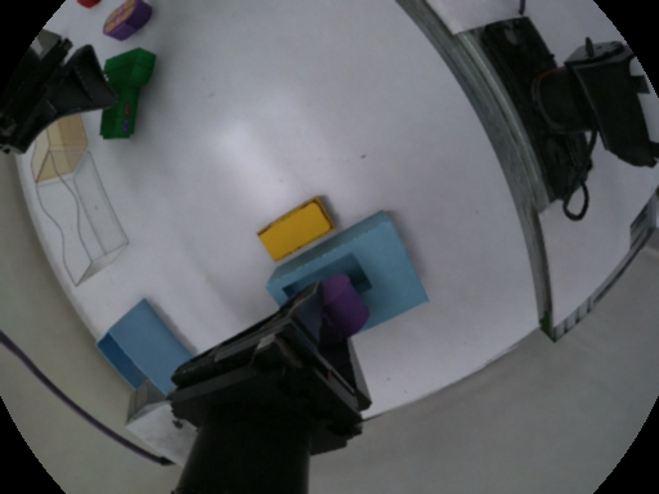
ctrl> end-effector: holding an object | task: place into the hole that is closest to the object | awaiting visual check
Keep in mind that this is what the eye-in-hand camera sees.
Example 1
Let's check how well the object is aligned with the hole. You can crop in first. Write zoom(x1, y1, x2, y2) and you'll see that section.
zoom(250, 210, 420, 380)
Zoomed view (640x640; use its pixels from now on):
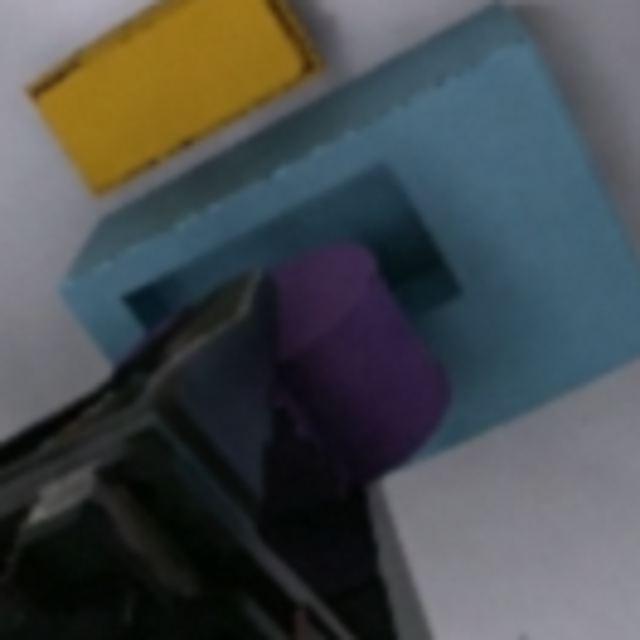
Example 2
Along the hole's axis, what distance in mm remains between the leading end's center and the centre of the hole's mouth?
5.1 mm
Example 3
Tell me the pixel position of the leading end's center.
x=288, y=333
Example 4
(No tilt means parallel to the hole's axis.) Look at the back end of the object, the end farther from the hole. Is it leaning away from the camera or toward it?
Away
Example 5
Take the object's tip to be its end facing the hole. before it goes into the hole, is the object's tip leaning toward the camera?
yes
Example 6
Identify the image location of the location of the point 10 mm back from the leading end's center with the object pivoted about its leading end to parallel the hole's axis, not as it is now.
x=285, y=357
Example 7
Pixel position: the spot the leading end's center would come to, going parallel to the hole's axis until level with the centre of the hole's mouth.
x=290, y=321
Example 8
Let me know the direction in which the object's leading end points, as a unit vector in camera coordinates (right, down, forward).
[0.15, -0.40, 0.90]
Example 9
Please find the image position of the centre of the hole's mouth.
x=290, y=297
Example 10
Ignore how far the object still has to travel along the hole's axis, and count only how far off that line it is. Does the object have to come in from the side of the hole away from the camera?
Yes
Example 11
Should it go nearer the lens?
Yes
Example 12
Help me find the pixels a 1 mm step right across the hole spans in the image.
4.6
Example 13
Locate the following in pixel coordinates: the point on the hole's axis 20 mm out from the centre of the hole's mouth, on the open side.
x=283, y=343
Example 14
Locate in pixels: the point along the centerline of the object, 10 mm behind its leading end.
x=280, y=360
